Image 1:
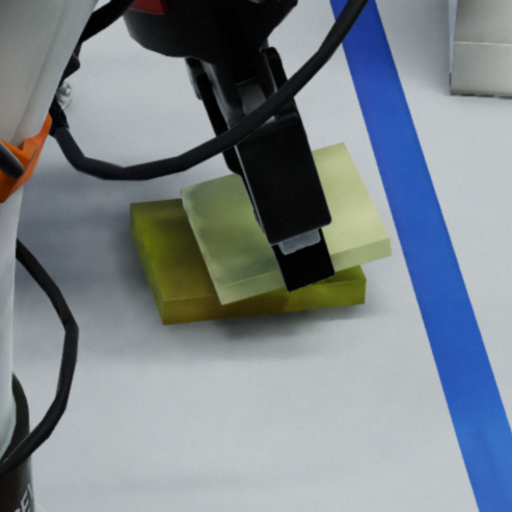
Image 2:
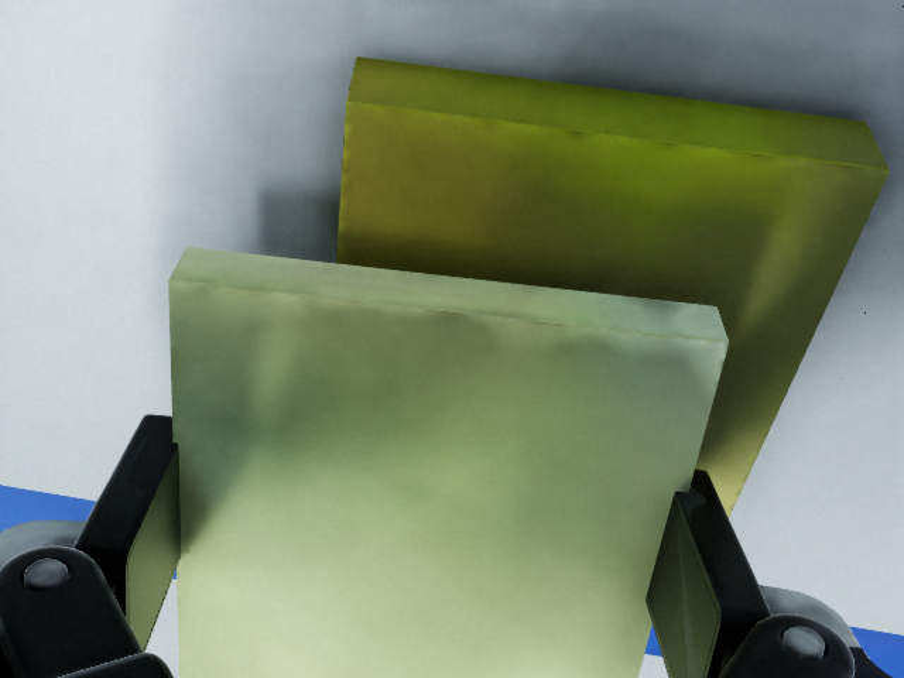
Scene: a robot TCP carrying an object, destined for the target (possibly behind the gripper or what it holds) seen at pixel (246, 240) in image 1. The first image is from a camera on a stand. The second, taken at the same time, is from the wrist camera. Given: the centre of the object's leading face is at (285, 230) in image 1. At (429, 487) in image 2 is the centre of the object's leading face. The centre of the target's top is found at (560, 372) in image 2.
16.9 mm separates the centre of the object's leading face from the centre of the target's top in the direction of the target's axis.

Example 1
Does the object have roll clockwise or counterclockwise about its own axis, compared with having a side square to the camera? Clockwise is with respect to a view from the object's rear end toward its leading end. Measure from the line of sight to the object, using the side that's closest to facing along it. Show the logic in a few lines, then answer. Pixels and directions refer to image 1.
Across its leading end, its midline runs from (201, 254) to (368, 206)
Square to the camera, that would run from (200, 247) to (371, 213)
So it's rolled about 7° counterclockwise
Final answer: counterclockwise
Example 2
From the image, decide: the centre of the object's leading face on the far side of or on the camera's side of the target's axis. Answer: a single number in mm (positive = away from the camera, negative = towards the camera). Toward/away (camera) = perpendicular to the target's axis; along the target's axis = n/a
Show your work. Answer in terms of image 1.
Image 1: leading end at (285, 230), target at (246, 240)
Image 2: leading end at (429, 487), target at (560, 372)
Let g be the gap along the axis, d the offset away from image 1's camera, and s the offset to the right in image 1
s ≈ 17.0 mm
In image 1 it looks 5.0 mm out along the axis: 0.83 g + 0.56 d = 5.0
In image 2 it looks -22.0 mm across the axis (right is positive): 0.88 d - 0.47 s = -22.0
Solving: g = 16.8 mm, d = -15.9 mm
Final answer: -15.9
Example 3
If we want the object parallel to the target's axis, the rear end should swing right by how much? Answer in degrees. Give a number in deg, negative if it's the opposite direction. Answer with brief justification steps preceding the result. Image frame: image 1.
Leading end at (285, 230)
10 mm back along its center line: (282, 212)
If it were straight, that would be at (286, 211)
The difference has a component of 4.5 px left
At about 2.31 px/mm, that's 4.5 / 2.31 = 1.9 mm
Its rear end leans asin(1.9 / 10) = 11° that way, so its leading end points right
Final answer: 11
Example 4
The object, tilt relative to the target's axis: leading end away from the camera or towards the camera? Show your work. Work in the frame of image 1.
Leading end at (285, 230)
10 mm back along its center line: (282, 212)
If it were straight, that would be at (286, 211)
The difference has a component of 0.7 px towards the camera
At about 1.29 px/mm, that's 0.7 / 1.29 = 0.5 mm
Its rear end leans asin(0.5 / 10) = 3° that way, so its leading end points away from the camera
Final answer: away
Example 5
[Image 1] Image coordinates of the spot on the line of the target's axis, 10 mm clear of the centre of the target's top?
(247, 221)
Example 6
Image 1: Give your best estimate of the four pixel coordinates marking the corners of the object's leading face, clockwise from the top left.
(182, 205), (346, 159), (392, 256), (221, 305)
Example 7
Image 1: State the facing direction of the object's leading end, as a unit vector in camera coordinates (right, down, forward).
[0.16, 0.77, 0.62]
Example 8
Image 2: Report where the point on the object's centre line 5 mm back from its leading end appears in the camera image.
(428, 507)
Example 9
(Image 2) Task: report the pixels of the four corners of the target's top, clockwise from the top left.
(343, 99), (895, 168), (711, 561), (317, 520)
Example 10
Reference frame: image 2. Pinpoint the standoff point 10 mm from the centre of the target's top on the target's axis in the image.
(563, 415)
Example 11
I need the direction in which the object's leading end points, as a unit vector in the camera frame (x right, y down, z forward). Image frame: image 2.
[0.01, -0.50, 0.87]
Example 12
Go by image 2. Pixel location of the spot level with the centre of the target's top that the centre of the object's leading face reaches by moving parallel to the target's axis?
(434, 411)
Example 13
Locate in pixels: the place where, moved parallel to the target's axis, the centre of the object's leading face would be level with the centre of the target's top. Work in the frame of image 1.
(284, 262)
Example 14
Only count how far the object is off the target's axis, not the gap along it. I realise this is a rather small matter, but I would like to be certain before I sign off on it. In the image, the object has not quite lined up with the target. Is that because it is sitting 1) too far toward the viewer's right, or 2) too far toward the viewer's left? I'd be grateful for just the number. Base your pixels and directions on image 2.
2
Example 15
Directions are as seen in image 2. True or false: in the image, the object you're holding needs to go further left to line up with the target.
False
